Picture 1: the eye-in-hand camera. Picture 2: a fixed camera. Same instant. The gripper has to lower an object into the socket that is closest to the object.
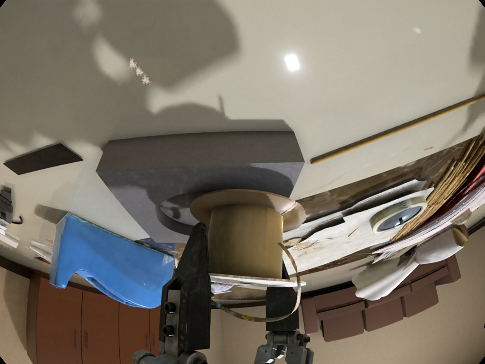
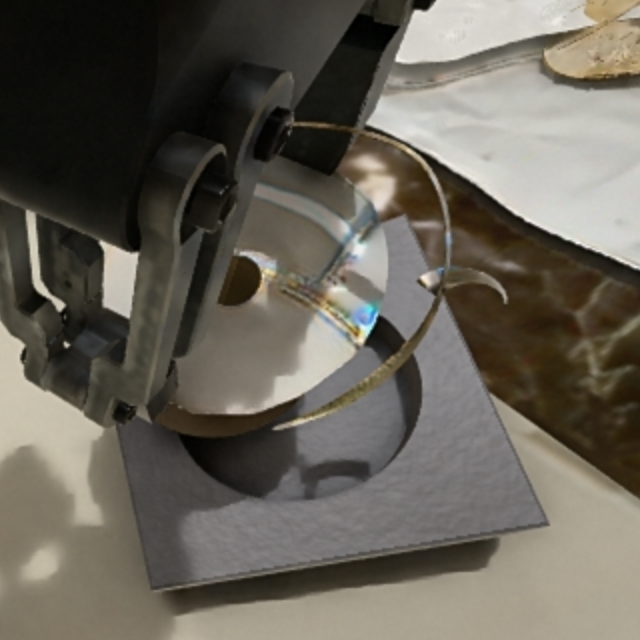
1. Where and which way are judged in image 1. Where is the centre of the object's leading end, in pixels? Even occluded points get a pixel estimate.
(248, 217)
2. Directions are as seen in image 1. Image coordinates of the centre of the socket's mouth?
(209, 219)
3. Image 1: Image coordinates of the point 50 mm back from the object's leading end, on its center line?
(241, 294)
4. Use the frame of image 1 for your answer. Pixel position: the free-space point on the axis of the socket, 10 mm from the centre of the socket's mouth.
(210, 232)
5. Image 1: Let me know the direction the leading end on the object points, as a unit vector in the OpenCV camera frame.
[0.09, -0.85, 0.51]
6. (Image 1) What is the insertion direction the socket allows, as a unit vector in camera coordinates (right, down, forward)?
[-0.08, -0.82, 0.57]
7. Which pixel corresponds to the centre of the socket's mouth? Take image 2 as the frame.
(286, 393)
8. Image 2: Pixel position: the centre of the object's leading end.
(214, 337)
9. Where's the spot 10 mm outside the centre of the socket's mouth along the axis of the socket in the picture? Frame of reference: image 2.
(290, 382)
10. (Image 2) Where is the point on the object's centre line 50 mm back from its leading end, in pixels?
(238, 265)
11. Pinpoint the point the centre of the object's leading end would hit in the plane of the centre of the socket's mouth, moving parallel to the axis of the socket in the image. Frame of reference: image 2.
(214, 347)
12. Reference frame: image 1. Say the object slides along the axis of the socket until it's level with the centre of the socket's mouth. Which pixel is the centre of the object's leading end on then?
(246, 206)
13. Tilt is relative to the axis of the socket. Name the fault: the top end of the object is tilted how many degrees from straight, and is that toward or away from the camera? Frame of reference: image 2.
7 degrees toward the camera
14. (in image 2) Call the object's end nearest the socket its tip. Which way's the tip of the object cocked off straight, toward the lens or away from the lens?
Away
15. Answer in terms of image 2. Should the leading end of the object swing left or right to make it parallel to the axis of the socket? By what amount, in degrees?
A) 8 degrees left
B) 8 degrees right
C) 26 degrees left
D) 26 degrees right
B
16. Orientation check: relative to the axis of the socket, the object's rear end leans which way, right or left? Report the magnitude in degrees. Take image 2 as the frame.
Right, 8 degrees
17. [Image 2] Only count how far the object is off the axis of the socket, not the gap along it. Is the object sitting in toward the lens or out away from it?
out
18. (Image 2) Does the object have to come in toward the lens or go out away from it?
in
